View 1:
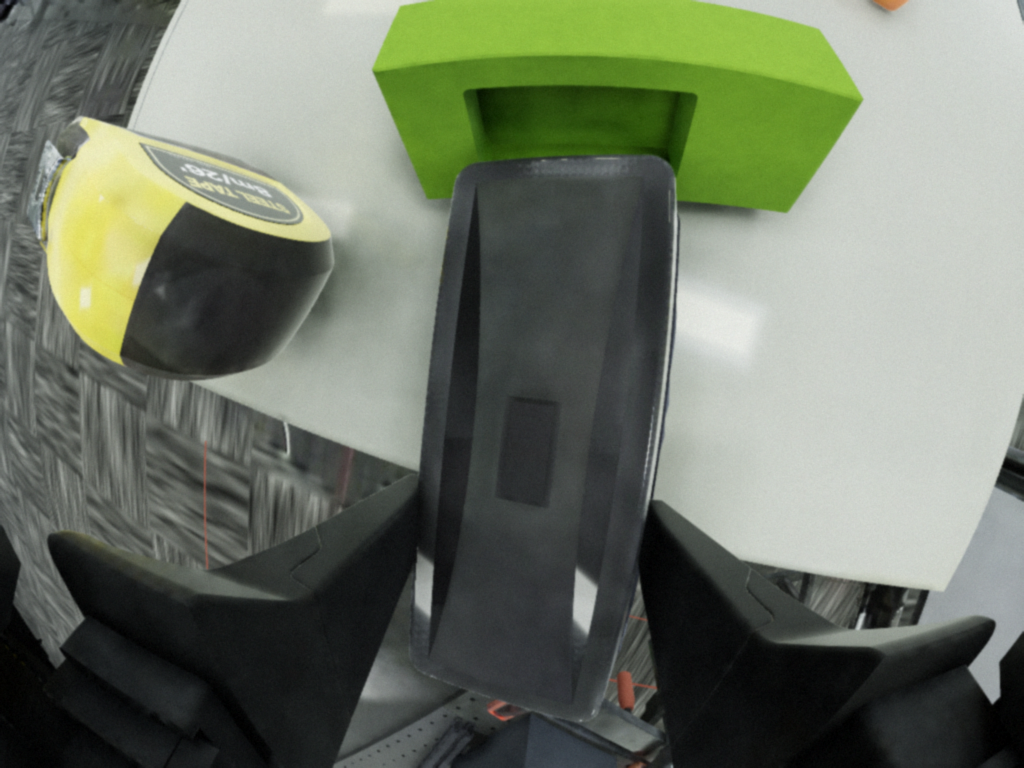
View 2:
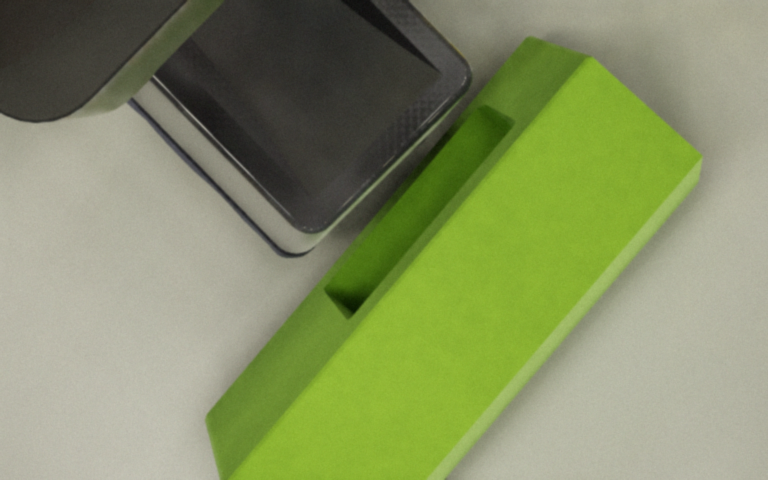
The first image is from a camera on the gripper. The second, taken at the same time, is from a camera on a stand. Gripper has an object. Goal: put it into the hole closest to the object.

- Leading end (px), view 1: (576, 182)
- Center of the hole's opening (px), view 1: (581, 137)
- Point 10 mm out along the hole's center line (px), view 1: (583, 168)
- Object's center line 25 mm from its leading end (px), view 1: (567, 282)
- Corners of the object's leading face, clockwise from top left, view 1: (463, 159), (669, 151), (673, 210), (511, 208)
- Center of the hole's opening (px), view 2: (416, 208)
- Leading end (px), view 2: (386, 175)
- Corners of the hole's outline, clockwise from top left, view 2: (481, 102), (517, 121), (345, 324), (323, 288)
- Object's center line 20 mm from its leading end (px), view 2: (315, 104)
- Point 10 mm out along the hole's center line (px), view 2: (378, 176)
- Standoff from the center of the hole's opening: 6.9 mm
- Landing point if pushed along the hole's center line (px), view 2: (411, 197)
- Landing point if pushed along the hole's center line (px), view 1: (576, 162)
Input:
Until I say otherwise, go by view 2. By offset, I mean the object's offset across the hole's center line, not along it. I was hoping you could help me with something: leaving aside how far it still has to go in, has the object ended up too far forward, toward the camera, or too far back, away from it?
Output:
back
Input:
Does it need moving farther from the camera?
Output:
No.
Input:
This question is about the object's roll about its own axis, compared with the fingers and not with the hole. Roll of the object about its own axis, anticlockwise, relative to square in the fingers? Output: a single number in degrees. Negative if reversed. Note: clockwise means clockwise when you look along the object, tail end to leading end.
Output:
19
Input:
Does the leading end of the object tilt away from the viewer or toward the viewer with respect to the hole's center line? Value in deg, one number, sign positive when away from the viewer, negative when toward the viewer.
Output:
-14
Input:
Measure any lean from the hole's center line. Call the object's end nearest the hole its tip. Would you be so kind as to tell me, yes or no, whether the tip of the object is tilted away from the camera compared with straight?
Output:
No
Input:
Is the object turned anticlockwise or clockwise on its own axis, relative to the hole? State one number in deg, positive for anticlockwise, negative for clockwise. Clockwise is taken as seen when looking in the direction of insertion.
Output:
14
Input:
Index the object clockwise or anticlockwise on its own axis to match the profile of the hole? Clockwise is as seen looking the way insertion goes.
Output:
Clockwise
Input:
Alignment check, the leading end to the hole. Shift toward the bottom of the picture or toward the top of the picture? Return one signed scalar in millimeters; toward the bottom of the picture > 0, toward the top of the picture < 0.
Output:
1.2
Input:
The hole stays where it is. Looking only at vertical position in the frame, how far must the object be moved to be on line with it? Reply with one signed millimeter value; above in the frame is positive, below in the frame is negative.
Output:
-1.2 mm
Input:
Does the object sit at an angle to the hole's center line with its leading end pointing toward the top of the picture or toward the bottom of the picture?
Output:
Down
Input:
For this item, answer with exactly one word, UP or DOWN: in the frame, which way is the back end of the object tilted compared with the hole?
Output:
UP
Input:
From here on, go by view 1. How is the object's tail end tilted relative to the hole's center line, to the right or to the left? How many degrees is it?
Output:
Left, 6°
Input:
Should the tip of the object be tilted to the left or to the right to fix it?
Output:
The tip should be tilted to the left.
